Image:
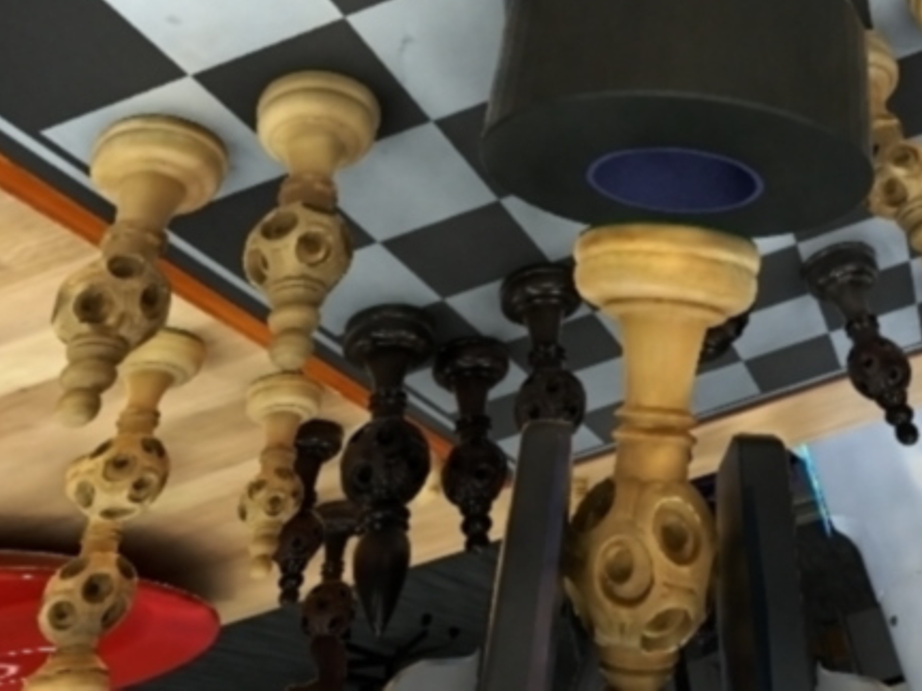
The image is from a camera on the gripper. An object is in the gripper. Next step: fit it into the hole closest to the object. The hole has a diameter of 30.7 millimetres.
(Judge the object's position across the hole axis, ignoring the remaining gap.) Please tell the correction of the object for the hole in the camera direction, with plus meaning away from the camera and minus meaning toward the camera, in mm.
+18.3 mm
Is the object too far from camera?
No
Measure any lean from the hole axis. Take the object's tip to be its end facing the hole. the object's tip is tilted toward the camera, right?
yes
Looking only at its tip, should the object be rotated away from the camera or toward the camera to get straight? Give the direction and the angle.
Away from the camera, 3.1°
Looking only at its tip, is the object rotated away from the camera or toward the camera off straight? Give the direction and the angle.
Toward the camera, 3.1°
